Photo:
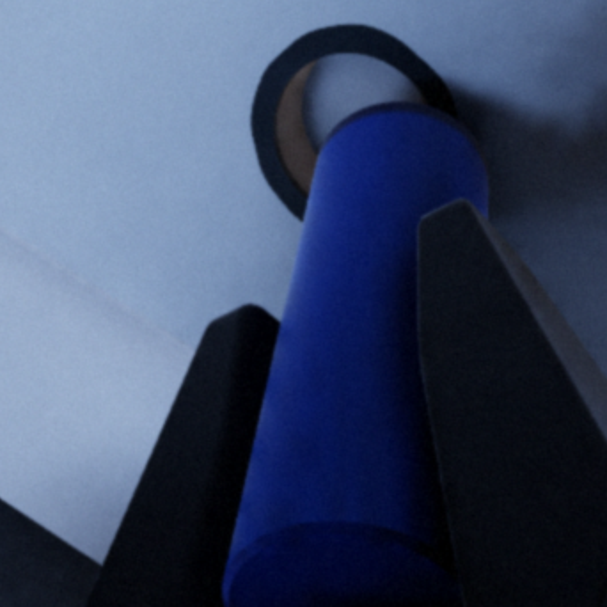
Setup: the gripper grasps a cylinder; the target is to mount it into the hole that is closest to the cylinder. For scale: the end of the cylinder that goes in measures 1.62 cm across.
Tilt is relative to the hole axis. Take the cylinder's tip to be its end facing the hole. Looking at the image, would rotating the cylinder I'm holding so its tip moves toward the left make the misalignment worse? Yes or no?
Yes

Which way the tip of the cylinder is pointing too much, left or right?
It points too much to the left.

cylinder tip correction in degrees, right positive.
13

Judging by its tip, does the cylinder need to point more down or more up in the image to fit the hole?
down

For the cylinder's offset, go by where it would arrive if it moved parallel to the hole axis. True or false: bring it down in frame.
False

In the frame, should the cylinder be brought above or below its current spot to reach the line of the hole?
Above

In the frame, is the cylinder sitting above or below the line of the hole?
Below

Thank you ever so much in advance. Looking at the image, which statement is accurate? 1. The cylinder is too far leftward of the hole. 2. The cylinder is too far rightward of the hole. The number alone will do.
2

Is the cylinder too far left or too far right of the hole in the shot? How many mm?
Right, 6 mm
